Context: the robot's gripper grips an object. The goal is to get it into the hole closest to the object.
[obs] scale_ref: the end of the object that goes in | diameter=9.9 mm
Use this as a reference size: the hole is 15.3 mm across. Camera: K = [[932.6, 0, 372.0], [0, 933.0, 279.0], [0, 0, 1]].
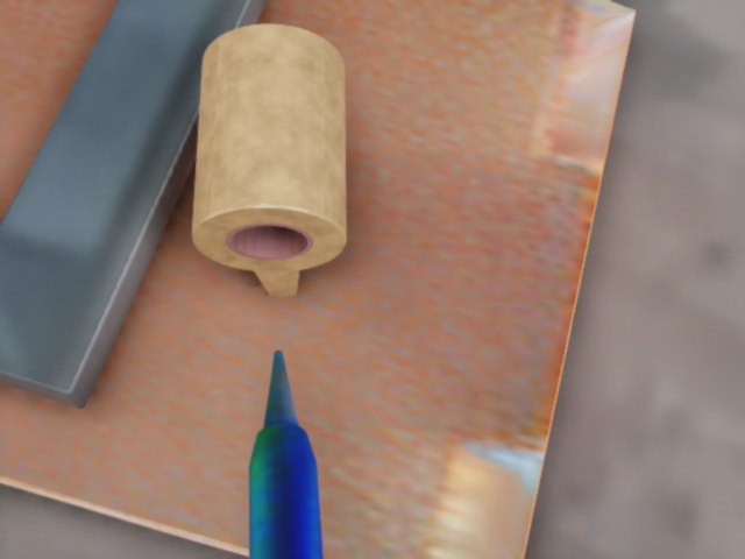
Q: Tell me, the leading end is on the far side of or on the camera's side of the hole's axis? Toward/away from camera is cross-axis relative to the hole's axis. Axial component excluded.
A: Camera's side
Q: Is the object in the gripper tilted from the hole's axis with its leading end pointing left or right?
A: Left
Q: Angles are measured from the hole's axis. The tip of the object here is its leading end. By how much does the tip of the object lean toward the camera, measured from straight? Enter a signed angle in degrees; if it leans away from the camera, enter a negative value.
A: -20°
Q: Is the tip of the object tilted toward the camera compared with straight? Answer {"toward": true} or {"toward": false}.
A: {"toward": false}
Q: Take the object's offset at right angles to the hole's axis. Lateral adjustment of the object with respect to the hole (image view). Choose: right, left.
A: Left
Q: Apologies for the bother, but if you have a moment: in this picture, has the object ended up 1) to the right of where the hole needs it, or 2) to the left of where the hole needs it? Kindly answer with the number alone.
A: 1
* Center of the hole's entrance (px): (269, 242)
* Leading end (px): (278, 352)
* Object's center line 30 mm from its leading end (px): (284, 498)
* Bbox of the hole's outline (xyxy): [230, 225, 308, 258]
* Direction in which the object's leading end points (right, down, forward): [-0.10, -0.73, 0.68]
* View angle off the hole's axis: 65°
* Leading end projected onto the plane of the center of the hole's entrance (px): (280, 224)
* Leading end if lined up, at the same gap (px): (266, 366)
